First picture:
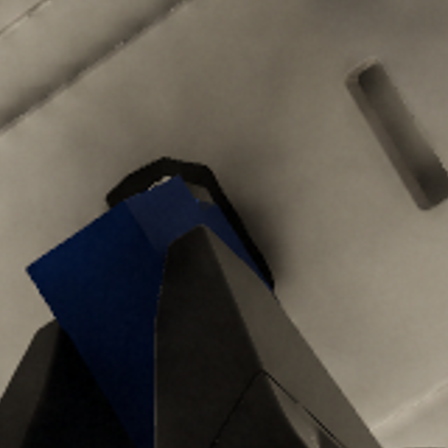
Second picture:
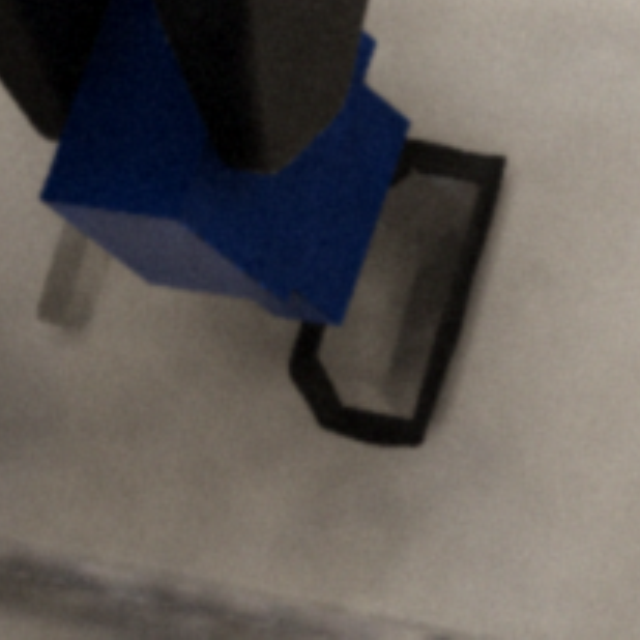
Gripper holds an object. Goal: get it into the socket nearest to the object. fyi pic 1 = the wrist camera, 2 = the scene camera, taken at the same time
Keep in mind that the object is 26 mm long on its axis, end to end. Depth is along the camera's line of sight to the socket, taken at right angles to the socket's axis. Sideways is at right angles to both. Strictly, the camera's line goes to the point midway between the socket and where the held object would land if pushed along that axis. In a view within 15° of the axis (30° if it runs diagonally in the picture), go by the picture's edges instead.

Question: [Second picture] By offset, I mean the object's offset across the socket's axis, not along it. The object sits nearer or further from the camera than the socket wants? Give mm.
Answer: Further, 4.5 mm.

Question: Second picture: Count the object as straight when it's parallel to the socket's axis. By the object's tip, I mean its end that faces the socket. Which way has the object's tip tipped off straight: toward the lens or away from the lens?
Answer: Toward the lens, by 5°.

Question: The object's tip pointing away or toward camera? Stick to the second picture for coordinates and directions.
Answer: toward

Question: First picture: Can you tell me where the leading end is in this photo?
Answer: [218, 273]

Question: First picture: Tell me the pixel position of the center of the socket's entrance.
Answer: [196, 255]

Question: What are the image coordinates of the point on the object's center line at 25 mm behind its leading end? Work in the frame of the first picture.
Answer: [135, 327]

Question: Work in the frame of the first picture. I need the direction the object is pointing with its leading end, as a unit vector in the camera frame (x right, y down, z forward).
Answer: [0.29, -0.02, 0.96]

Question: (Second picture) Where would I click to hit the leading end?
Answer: [331, 217]

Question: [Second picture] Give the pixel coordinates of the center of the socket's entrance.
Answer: [389, 289]

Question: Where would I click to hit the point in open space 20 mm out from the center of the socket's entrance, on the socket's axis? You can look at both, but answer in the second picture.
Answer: [259, 210]

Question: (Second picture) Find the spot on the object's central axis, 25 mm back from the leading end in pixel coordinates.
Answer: [159, 80]

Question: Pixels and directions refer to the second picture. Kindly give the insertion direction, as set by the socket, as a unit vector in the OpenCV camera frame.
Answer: [0.48, 0.32, 0.82]

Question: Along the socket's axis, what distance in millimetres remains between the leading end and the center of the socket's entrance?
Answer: 4.9 mm

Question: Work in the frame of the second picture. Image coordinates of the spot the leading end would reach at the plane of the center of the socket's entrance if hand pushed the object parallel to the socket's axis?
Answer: [362, 236]

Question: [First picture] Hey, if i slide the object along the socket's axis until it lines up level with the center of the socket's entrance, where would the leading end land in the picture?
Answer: [237, 267]
